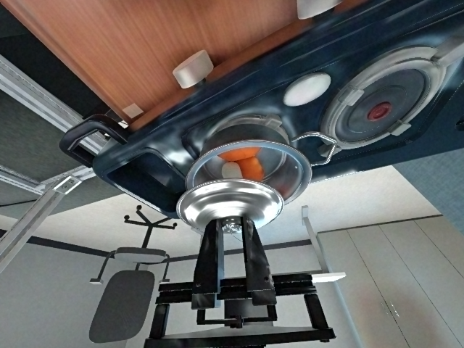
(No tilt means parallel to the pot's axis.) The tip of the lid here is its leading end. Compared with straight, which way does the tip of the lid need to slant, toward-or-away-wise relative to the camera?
Toward the camera
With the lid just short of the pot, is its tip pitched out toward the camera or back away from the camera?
Back away from the camera
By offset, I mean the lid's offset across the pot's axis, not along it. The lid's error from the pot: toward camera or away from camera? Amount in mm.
Away from camera, 23.0 mm.
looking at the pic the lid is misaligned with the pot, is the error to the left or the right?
to the left
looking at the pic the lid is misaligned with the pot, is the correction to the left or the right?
to the right
